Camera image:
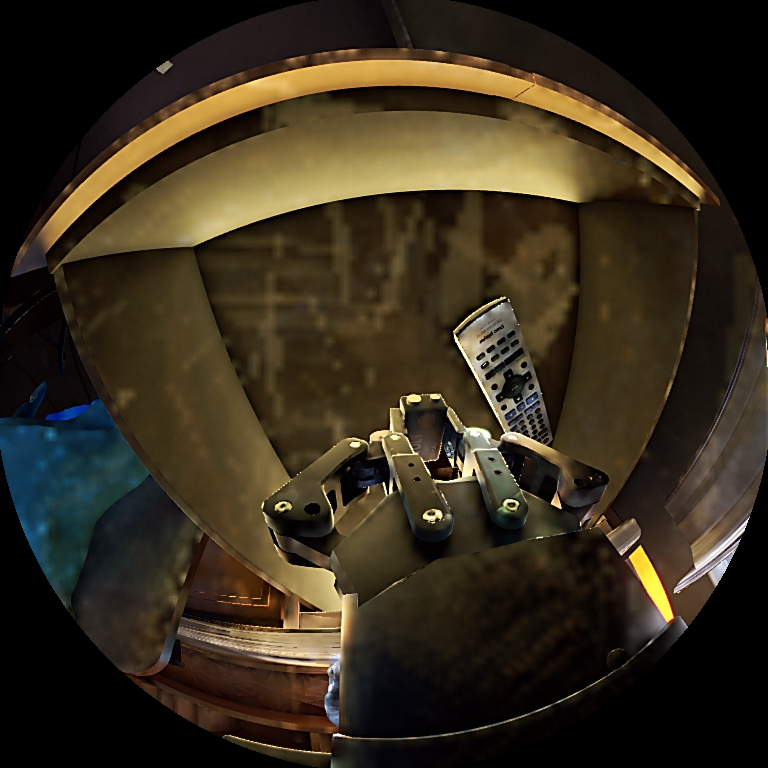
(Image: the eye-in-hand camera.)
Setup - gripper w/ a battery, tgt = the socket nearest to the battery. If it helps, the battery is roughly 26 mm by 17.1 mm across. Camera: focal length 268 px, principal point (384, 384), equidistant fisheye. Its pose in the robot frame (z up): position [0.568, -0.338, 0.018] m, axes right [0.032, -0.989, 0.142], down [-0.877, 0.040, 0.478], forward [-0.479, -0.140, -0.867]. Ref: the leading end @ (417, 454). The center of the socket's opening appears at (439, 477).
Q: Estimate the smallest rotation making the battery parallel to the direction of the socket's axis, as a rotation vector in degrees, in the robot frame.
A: [0, 2, -2]
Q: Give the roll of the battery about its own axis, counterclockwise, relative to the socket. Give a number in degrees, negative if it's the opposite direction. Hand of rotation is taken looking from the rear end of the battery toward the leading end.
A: 1
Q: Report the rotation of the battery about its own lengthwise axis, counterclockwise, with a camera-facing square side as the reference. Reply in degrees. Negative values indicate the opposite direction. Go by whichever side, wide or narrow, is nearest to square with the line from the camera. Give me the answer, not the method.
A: 19
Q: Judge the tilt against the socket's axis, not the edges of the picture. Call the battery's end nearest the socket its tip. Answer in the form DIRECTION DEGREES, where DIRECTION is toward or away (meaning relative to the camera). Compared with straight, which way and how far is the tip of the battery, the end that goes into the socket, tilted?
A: away 3
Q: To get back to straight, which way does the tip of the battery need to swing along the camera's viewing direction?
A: Toward the camera
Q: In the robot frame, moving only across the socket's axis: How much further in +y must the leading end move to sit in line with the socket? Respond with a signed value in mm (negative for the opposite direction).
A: -17
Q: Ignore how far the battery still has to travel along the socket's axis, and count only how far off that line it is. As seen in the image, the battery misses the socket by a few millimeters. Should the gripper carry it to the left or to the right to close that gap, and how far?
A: To the right, 19 mm
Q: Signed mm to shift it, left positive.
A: -19 mm
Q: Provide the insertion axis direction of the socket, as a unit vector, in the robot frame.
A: [-1.00, 0.00, 0.00]
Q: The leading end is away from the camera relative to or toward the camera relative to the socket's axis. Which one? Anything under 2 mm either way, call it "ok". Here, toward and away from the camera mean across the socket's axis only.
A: ok
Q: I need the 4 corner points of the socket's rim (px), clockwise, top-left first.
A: (418, 470), (453, 466), (461, 484), (424, 489)
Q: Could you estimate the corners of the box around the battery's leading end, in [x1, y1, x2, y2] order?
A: [397, 444, 438, 465]
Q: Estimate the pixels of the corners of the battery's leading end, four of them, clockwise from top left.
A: (397, 448), (431, 444), (438, 460), (401, 465)
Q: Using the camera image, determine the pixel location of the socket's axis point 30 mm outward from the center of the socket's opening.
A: (447, 447)
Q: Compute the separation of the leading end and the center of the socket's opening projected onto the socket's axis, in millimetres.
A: 19 mm
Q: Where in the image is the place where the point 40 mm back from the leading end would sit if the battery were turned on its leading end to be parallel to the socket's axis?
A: (424, 406)
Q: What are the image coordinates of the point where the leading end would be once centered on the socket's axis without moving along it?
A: (444, 459)
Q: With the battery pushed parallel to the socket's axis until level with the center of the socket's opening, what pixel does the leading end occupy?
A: (414, 472)
